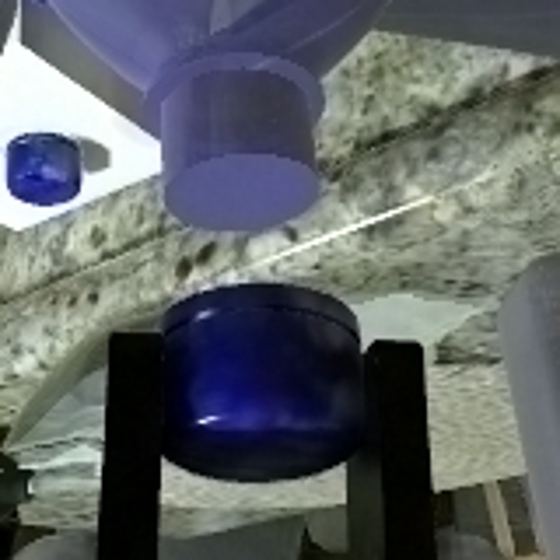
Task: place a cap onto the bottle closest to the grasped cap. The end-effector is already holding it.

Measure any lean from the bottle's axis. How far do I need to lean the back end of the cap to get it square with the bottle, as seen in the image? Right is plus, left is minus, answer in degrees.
4°

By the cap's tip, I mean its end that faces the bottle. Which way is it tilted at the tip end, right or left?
right

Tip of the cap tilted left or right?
Right

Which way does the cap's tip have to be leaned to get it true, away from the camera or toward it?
Toward

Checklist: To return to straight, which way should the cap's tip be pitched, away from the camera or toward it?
The tip should be pitched 7° toward the camera.

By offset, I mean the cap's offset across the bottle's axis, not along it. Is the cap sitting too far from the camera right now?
No

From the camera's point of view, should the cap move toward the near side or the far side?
Toward the far side.
